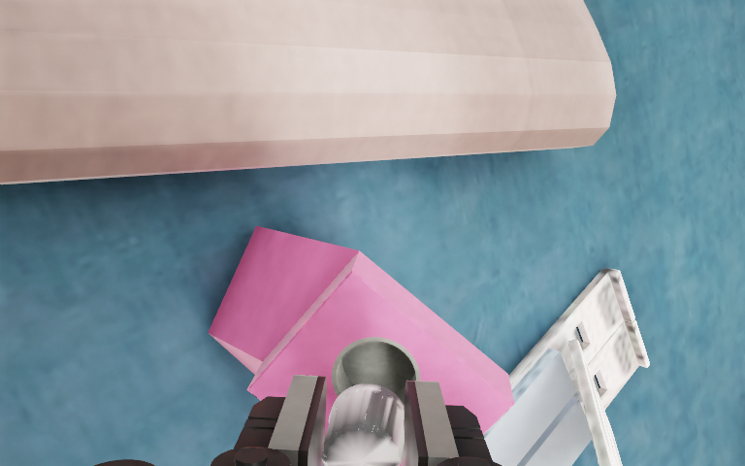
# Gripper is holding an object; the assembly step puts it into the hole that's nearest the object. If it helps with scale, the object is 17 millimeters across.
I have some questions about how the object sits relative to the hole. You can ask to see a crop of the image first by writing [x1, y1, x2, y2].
[280, 236, 510, 466]
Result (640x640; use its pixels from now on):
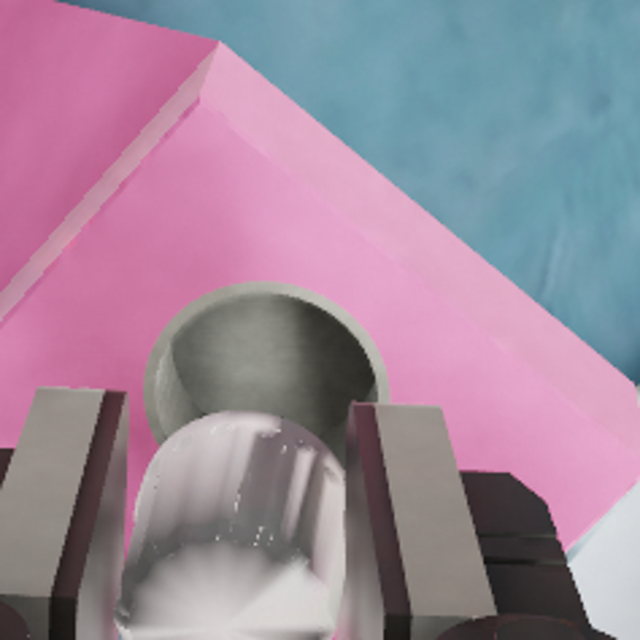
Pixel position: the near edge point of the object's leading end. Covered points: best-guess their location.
(265, 412)
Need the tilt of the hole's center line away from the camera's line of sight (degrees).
26 degrees
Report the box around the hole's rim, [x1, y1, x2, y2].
[155, 292, 377, 498]
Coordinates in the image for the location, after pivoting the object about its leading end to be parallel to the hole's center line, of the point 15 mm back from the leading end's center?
(227, 616)
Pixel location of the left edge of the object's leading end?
(140, 491)
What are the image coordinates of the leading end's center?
(246, 512)
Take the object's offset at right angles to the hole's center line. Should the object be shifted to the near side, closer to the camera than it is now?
Yes
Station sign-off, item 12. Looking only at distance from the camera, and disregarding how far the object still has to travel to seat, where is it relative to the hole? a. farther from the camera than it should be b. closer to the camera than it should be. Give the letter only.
a
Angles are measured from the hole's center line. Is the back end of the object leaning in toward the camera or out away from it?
toward
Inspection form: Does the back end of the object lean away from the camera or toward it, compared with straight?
The back end leans 3° toward the camera.
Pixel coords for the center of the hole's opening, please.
(266, 397)
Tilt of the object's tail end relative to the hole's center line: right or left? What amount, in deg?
left, 1 degree
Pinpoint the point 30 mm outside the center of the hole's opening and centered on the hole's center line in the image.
(231, 579)
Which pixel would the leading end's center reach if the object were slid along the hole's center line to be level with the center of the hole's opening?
(264, 413)
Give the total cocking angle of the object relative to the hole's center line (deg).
3 degrees
